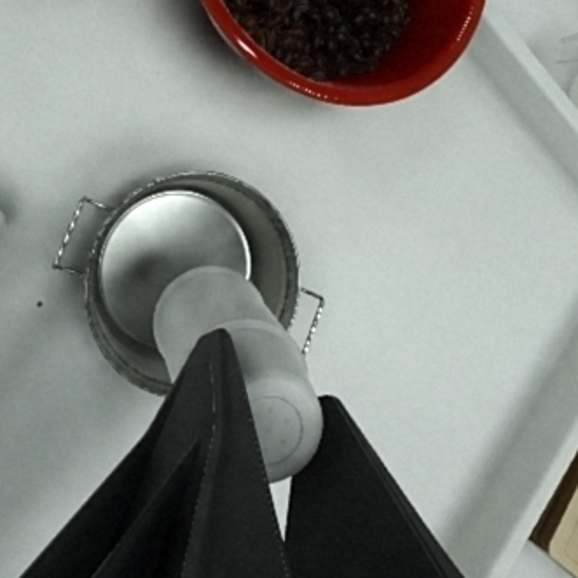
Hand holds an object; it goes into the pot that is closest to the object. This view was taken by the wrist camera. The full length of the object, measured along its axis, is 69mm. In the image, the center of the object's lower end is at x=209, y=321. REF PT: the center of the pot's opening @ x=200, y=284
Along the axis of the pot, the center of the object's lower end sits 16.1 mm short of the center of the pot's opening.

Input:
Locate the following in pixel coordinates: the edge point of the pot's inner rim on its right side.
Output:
x=298, y=278

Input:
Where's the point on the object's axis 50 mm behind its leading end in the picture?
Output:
x=245, y=388

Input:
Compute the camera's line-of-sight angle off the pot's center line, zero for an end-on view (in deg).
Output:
22°

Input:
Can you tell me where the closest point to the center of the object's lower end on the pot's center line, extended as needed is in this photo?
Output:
x=213, y=291

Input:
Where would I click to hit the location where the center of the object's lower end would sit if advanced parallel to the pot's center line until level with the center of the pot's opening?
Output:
x=197, y=311

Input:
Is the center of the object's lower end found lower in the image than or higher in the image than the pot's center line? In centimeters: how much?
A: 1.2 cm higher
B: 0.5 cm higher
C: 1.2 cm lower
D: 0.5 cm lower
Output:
C

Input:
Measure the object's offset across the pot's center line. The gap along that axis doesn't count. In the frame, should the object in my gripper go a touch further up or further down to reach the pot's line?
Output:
up

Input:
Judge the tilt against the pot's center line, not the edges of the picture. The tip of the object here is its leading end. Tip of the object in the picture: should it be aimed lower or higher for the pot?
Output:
lower

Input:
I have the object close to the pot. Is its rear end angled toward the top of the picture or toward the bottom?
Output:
Bottom
